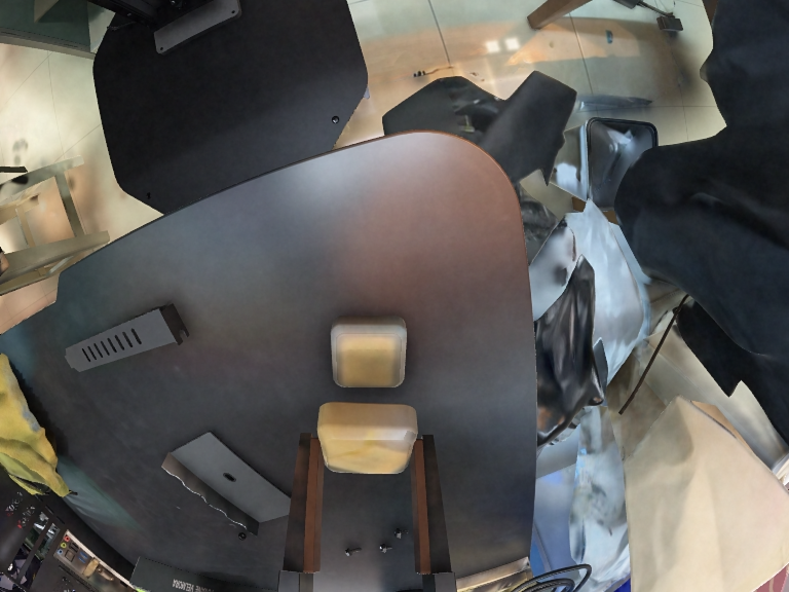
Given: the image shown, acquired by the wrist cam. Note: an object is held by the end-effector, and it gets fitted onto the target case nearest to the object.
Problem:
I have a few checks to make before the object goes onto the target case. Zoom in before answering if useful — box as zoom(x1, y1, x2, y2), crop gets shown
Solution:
zoom(250, 240, 490, 480)
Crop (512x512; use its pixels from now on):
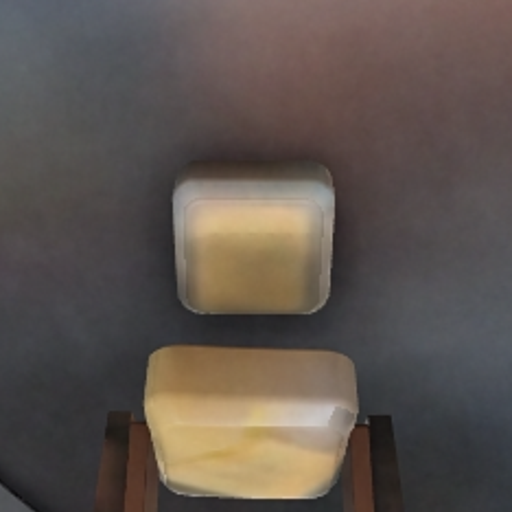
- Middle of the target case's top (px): x=253, y=259
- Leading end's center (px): x=249, y=398
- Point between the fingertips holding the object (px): x=250, y=437
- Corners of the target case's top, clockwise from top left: x=178, y=194, x=328, y=197, x=321, y=317, x=185, y=315
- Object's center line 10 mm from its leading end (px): x=249, y=448
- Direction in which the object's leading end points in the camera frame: [-0.04, -0.62, 0.78]
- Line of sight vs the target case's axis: 33°
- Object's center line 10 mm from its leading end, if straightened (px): x=249, y=439
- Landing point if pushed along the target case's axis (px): x=251, y=284

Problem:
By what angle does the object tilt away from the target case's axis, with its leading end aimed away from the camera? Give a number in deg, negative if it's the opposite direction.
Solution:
-16

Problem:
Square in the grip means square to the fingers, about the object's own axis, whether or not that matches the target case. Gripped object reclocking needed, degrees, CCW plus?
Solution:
+2°

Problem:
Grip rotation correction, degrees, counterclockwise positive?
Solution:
+2°

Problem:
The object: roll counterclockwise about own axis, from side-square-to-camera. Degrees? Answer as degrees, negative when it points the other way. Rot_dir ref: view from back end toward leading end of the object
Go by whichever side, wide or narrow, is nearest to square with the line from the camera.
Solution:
-1

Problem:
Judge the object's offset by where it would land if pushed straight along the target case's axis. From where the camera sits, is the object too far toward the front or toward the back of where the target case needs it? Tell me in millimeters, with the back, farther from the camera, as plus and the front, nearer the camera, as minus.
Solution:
+6.4 mm

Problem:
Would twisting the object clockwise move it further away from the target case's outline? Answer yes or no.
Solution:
Yes

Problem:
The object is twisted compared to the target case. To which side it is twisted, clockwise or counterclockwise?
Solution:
Clockwise
